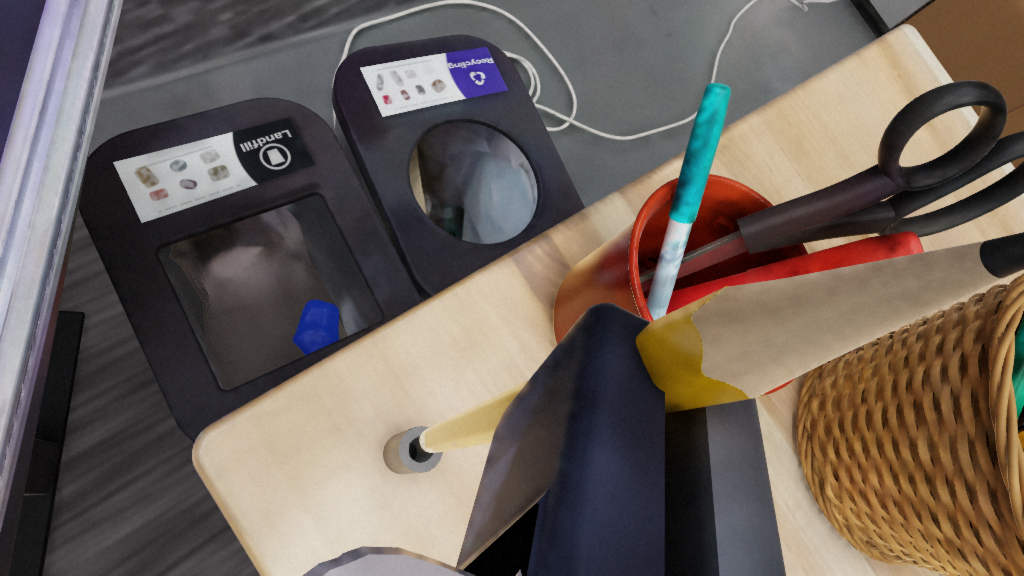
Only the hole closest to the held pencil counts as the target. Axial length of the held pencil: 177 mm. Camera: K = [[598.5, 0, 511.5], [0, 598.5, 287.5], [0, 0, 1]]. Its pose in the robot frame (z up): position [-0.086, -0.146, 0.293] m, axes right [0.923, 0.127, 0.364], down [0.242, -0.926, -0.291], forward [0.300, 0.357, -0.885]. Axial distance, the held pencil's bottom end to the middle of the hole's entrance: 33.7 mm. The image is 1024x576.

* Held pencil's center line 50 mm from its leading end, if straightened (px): [483, 426]
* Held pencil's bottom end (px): [431, 440]
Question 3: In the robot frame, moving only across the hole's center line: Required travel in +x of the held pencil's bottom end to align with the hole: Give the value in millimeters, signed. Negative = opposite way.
4.7
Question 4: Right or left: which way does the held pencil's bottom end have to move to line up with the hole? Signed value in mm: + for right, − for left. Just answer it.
4.6
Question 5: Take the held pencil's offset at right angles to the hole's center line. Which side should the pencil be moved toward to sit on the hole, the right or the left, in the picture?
right
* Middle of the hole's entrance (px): [421, 449]
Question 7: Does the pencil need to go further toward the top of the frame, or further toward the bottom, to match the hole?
Further toward the bottom
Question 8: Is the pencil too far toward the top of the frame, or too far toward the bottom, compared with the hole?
Too far toward the top
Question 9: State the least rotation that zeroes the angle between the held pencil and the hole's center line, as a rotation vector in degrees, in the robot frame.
[-2, 6, 0]
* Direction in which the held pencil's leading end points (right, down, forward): [-0.26, 0.28, 0.92]
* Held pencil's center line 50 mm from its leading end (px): [461, 430]
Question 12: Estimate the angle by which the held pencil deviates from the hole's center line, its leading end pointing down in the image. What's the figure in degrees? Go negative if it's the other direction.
-1
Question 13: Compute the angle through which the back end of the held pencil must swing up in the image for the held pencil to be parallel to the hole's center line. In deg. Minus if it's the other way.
1
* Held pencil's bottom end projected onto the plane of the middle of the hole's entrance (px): [408, 446]
